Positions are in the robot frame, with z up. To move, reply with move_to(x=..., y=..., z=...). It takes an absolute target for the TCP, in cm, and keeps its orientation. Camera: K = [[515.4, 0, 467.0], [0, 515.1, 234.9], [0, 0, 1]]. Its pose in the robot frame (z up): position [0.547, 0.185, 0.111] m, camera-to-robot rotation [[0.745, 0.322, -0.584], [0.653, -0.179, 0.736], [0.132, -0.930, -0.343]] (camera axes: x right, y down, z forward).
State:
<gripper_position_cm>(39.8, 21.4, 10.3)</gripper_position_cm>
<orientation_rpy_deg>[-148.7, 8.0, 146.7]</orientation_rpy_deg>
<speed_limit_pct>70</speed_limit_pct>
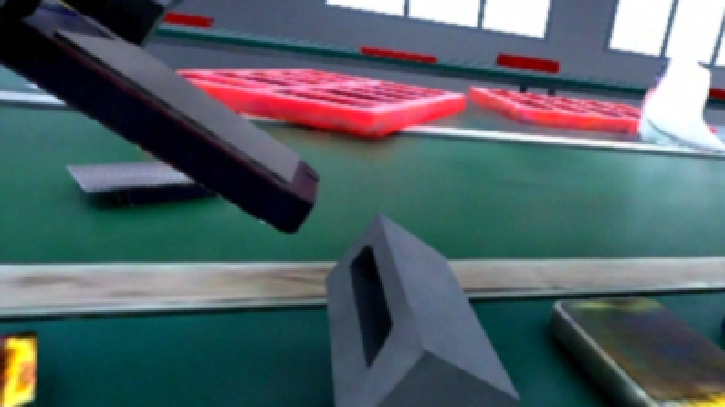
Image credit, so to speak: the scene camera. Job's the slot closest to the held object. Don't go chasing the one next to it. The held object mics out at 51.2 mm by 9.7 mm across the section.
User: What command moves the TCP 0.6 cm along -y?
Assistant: move_to(x=39.8, y=20.8, z=10.3)
